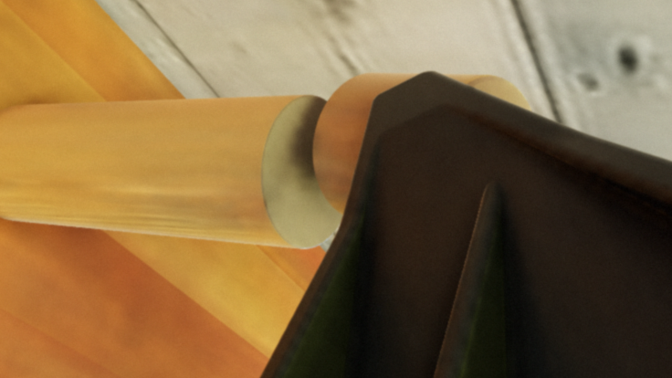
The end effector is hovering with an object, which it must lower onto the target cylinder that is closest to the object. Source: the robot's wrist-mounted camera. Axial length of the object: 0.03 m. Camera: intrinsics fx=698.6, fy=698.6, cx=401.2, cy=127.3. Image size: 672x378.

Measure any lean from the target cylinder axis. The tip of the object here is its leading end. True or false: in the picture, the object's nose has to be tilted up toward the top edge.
False
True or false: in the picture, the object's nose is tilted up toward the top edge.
True
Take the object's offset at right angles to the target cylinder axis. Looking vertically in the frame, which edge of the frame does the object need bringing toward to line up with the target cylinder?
The bottom edge
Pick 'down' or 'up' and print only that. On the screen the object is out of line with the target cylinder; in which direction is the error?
up
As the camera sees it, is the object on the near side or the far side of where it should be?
the far side
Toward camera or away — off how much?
6 mm away from the camera.
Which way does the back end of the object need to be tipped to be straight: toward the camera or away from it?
The back end needs to be tipped away from the camera.
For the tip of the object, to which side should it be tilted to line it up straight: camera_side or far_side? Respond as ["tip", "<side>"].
["tip", "camera_side"]
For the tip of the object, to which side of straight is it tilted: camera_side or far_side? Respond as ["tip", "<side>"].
["tip", "far_side"]
